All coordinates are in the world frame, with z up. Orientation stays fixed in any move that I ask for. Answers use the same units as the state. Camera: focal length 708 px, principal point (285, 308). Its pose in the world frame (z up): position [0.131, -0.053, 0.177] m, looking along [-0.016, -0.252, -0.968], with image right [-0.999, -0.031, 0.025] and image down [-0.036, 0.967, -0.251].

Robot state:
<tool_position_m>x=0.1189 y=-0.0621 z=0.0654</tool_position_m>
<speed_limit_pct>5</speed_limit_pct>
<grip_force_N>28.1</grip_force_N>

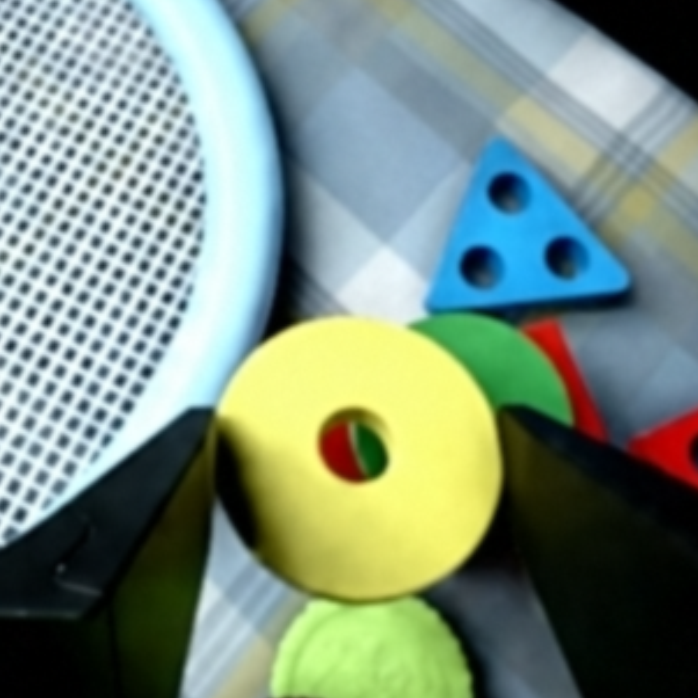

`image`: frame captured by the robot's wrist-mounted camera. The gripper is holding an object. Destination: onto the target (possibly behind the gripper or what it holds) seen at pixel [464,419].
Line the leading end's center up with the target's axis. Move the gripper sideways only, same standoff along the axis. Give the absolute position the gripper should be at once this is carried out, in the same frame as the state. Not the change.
x=0.0939 y=-0.0717 z=0.0654
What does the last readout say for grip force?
28.1 N
